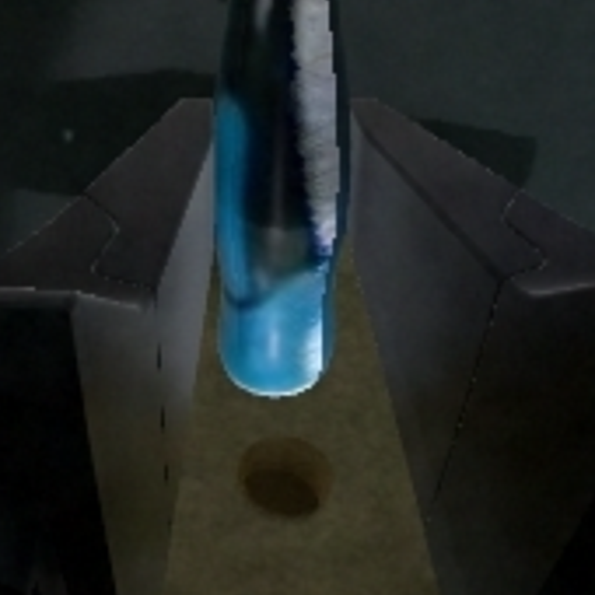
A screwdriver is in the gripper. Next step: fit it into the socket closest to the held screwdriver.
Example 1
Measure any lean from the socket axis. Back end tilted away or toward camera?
away

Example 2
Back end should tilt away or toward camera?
toward

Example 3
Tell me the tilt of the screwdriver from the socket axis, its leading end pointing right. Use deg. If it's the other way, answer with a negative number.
10

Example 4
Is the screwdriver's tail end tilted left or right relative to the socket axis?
left
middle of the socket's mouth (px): (285, 475)
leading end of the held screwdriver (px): (274, 372)
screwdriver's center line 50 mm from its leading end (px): (284, 57)
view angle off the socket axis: 32 deg
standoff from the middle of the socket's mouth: 30.7 mm
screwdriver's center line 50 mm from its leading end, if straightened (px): (340, 101)
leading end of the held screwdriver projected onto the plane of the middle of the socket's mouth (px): (247, 472)
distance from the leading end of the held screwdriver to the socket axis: 6.9 mm
